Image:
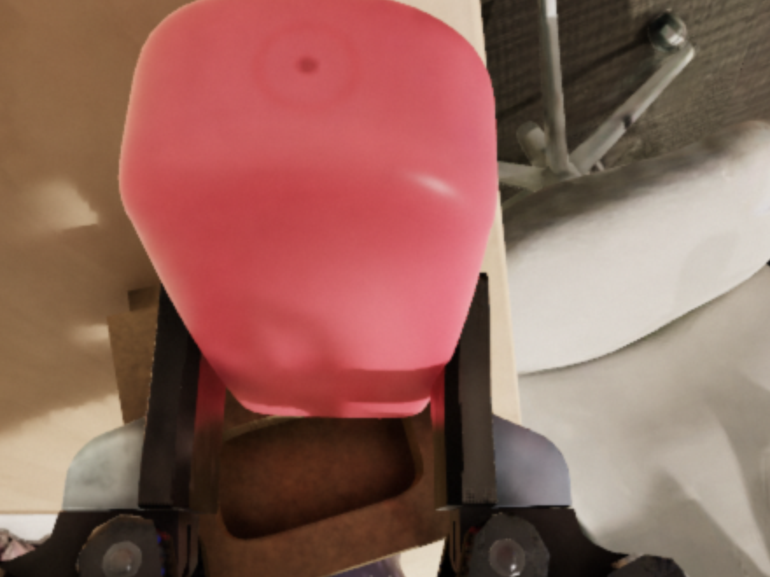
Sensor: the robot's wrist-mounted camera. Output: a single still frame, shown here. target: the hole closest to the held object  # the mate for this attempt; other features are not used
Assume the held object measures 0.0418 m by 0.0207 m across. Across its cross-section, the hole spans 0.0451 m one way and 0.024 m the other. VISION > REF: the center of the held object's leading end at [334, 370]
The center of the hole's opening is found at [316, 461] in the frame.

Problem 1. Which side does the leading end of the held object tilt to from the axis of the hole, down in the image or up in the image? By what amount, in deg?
1° up

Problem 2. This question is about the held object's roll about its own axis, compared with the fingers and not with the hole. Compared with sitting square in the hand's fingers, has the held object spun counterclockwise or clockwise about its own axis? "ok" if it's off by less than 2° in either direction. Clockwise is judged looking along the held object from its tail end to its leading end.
ok

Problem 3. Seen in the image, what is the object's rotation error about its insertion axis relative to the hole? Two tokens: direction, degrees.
clockwise 17

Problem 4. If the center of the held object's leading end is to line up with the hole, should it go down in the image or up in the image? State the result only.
down

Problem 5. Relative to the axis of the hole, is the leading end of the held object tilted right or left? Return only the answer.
right

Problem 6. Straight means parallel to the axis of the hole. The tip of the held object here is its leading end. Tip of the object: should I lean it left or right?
Left.

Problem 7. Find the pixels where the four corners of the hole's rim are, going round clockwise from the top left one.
[199, 435], [400, 382], [431, 487], [221, 550]

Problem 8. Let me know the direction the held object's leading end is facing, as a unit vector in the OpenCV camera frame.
[-0.07, 0.33, 0.94]

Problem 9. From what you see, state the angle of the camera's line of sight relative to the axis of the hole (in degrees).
6

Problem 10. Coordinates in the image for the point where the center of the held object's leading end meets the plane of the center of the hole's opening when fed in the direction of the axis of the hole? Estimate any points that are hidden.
[334, 373]

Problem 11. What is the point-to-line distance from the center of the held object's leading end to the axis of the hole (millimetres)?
20
